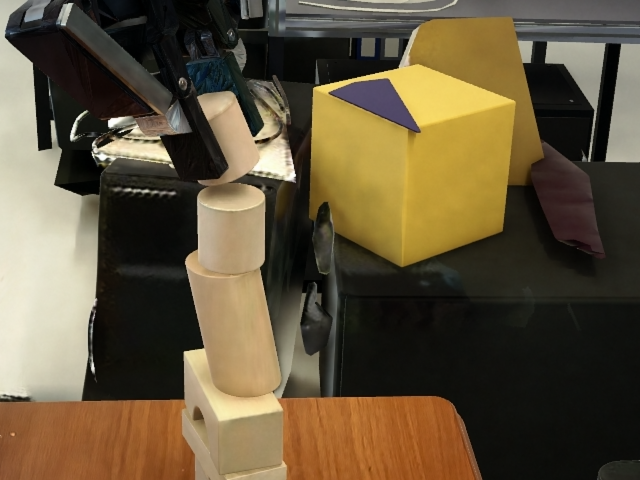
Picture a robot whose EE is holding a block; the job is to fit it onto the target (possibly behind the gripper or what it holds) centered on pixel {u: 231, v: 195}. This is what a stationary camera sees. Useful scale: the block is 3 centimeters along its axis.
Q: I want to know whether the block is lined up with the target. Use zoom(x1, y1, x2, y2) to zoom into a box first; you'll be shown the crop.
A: zoom(130, 70, 310, 250)
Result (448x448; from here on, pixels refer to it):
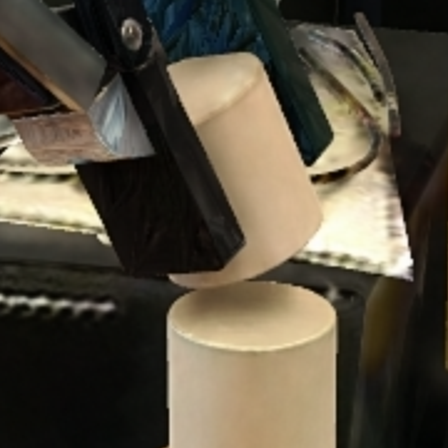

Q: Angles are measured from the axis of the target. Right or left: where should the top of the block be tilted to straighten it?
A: right

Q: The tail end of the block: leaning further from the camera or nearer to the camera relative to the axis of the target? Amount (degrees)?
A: 4.0° nearer

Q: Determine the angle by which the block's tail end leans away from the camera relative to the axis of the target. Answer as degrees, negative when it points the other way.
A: -4.0

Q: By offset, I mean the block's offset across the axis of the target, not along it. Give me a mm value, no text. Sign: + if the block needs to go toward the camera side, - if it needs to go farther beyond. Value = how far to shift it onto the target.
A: 11

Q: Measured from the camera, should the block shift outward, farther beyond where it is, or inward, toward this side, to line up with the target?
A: Inward
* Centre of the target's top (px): [253, 312]
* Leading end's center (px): [245, 243]
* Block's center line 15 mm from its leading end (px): [213, 168]
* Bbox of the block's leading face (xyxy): [168, 198, 324, 290]
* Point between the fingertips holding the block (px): [235, 210]
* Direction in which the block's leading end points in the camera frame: [0.33, 0.81, 0.48]
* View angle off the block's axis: 65.9°
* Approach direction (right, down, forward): [-0.03, 0.90, 0.43]
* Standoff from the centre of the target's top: 8 mm
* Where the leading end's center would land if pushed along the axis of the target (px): [245, 287]
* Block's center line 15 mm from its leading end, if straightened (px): [246, 161]
